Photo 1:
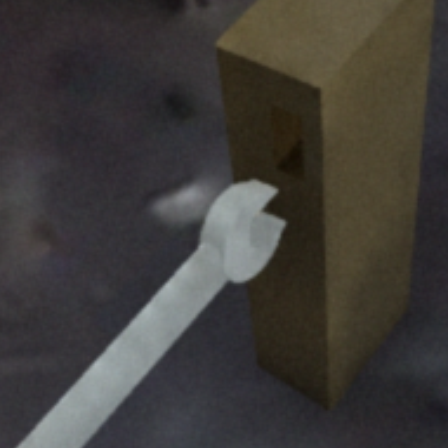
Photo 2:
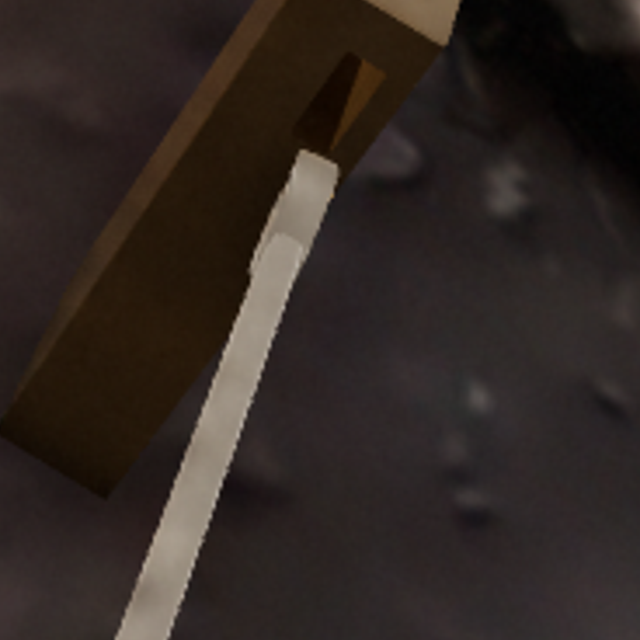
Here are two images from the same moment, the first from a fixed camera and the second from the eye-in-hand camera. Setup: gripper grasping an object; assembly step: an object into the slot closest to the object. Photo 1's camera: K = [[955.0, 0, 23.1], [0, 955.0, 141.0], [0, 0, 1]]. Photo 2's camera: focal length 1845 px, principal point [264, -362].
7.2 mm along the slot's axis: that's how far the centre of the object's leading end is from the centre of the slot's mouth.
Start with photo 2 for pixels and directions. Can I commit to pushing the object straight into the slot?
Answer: Not yet. Twist the object 8° clockwise, as seen from its tail end. Shift the object 6.3 mm towards the camera. Then push it straight in.
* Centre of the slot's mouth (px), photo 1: [287, 143]
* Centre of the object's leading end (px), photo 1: [270, 200]
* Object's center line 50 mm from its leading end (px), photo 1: [64, 431]
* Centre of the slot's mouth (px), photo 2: [337, 104]
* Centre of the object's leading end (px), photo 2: [309, 178]
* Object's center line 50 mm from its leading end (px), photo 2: [188, 511]
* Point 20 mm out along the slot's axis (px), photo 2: [297, 213]
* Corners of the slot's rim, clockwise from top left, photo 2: [347, 50], [387, 74], [327, 156], [289, 132]
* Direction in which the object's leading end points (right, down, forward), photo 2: [0.26, -0.39, 0.88]
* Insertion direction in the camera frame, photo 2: [0.26, -0.40, 0.88]
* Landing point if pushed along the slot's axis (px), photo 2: [323, 140]
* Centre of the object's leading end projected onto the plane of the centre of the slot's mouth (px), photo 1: [295, 171]
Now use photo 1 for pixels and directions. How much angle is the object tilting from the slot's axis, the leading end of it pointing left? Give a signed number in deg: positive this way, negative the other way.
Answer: 0
